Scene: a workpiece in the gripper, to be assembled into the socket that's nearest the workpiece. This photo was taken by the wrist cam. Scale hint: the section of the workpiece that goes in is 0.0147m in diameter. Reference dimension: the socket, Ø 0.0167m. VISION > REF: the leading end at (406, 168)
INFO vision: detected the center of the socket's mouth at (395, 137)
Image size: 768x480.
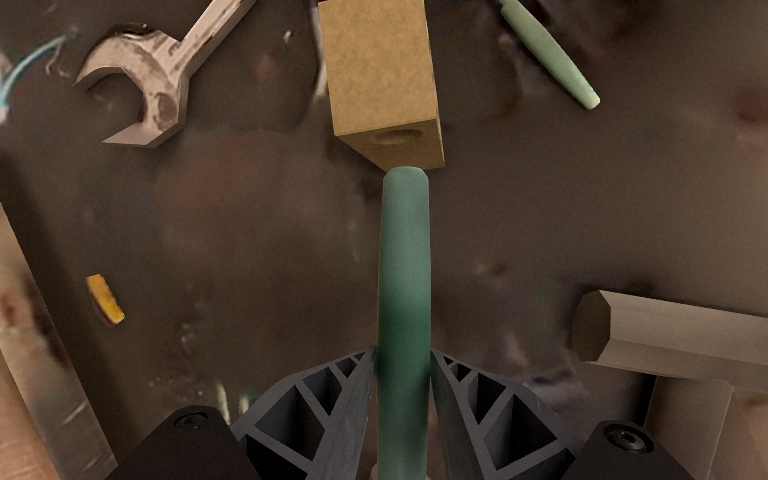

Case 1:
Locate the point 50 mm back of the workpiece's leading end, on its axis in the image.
(402, 330)
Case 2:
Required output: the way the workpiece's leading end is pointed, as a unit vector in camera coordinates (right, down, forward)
[0.02, -1.00, 0.09]
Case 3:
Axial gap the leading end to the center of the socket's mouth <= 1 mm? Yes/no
No
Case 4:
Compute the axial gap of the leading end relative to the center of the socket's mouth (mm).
9 mm
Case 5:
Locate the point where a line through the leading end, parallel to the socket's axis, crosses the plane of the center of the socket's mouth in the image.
(402, 137)
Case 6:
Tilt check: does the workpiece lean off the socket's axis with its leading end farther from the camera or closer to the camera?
Farther
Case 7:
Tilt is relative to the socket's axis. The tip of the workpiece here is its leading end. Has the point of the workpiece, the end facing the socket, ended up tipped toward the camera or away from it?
Away from it
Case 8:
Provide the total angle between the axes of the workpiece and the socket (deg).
11°
